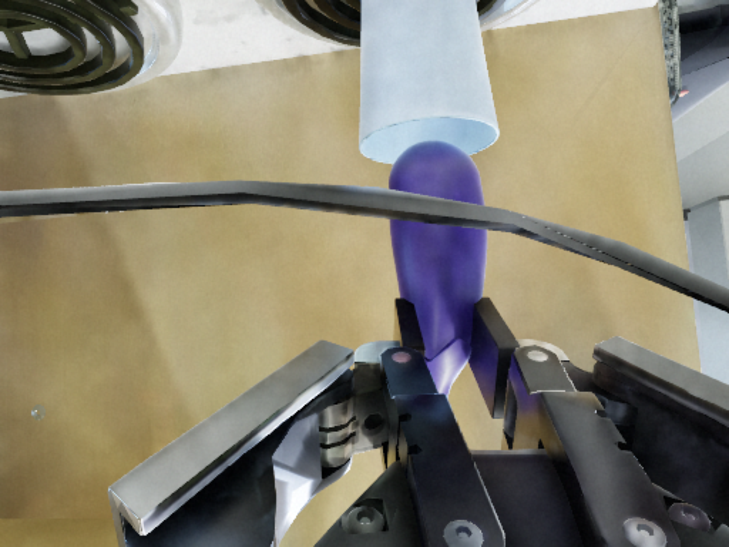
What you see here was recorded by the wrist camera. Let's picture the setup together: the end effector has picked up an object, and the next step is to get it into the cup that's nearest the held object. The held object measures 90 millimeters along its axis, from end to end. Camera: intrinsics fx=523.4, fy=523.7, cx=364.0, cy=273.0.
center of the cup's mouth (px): (428, 143)
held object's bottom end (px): (430, 141)
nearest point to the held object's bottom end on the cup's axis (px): (428, 151)
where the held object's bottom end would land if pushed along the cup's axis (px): (429, 133)

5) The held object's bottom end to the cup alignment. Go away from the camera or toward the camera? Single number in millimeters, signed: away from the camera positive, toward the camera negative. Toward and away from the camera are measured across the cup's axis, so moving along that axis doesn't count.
10.1

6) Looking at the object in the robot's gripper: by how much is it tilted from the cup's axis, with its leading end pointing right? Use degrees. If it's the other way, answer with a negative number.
0

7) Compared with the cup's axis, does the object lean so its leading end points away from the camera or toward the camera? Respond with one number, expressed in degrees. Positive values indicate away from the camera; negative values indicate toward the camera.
-3
